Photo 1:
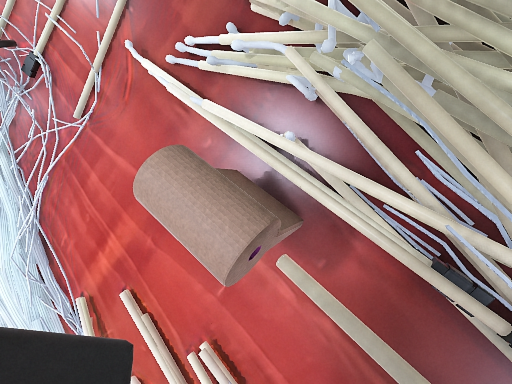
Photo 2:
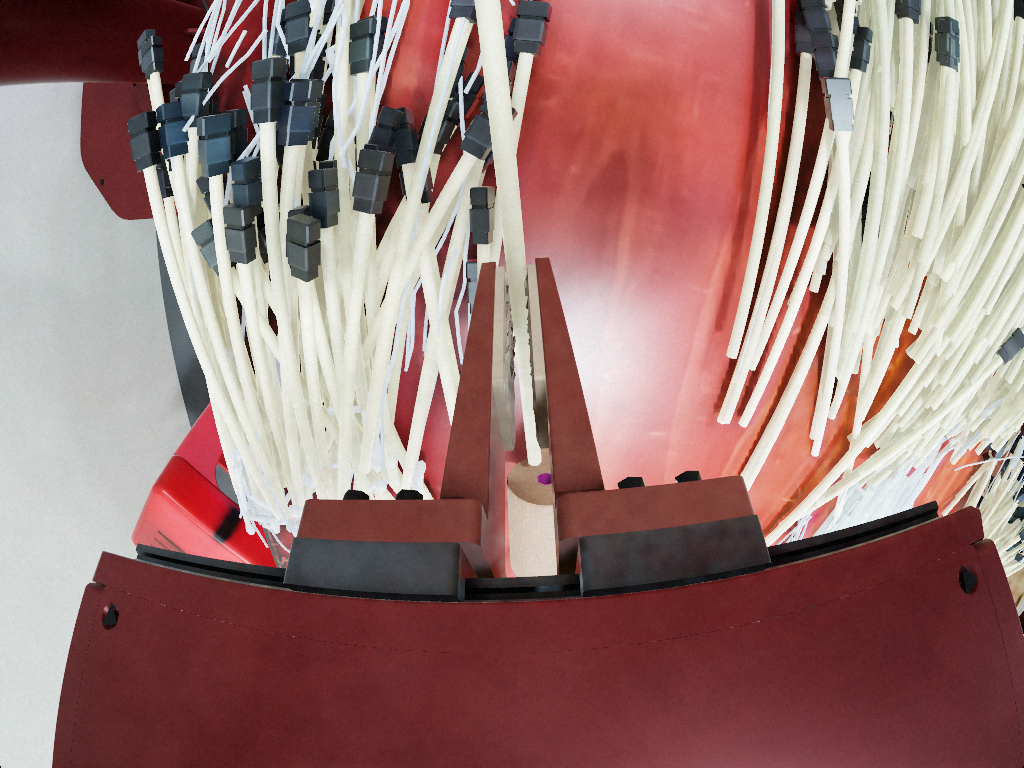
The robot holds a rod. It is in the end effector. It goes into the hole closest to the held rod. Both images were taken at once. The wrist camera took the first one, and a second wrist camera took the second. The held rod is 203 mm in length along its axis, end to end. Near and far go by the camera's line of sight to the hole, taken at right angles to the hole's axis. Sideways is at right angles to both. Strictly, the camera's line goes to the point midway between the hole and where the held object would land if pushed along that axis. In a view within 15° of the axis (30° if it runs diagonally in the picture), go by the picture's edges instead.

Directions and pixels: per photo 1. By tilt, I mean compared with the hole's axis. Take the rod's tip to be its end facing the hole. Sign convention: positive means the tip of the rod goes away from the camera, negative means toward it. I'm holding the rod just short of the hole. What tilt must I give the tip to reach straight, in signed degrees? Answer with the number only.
-15
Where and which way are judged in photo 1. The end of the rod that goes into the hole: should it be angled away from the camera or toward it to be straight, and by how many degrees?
Toward the camera, 15°
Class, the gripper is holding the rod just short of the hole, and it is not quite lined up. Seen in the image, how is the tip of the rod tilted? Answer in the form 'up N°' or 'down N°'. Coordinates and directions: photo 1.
up 3°
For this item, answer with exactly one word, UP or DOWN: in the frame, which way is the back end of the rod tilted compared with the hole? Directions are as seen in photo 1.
DOWN
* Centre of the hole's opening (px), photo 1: (254, 253)
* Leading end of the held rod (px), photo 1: (281, 260)
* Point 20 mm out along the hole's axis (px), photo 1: (301, 294)
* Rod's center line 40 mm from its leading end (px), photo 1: (396, 367)
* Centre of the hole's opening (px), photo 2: (546, 478)
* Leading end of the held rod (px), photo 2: (534, 460)
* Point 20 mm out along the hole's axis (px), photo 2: (547, 435)
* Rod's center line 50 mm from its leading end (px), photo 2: (524, 353)
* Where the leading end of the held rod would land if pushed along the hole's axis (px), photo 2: (534, 478)
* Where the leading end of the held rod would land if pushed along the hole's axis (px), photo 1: (261, 243)
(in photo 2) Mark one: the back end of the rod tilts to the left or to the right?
left
